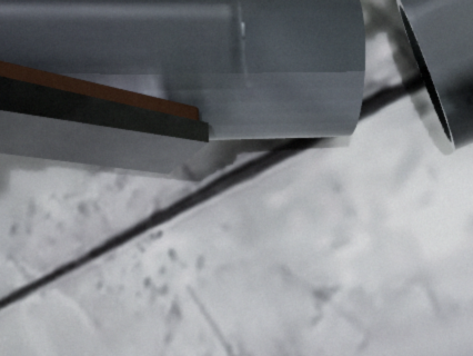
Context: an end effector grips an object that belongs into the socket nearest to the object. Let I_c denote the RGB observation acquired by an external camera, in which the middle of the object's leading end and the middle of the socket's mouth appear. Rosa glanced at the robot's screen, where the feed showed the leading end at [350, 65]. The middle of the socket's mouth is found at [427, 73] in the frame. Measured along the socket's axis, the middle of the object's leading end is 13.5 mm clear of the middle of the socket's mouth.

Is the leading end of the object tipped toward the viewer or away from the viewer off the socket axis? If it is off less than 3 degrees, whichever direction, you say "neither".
Away
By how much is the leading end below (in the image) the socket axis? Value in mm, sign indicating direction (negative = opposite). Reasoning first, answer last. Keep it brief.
Leading end at [350, 65], socket at [427, 73]
Gap along the axis ≈ 13.5 mm
Pushed straight in, it lands at [416, 36]
Its miss has a component of 38.4 px toward the top of the picture
Scale that way ≈ 5.2 px/mm
Offset = 38.4 / 5.2 = 7.4 mm
Answer: -7.4
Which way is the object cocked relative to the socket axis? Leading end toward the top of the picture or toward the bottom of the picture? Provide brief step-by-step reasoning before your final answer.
Leading end at [350, 65]
50 mm back along its center line: [86, 63]
If it were straight, that would be at [125, 165]
The difference has a component of 103.8 px toward the top of the picture
At about 5.26 px/mm, that's 103.8 / 5.26 = 19.7 mm
Its back end leans asin(19.7 / 50) = 23° that way, so its leading end points toward the bottom of the picture
Answer: Down
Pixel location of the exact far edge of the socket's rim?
[423, 73]
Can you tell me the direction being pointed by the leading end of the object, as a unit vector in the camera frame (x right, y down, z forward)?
[0.99, -0.02, 0.12]
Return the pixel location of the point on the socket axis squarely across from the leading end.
[365, 100]
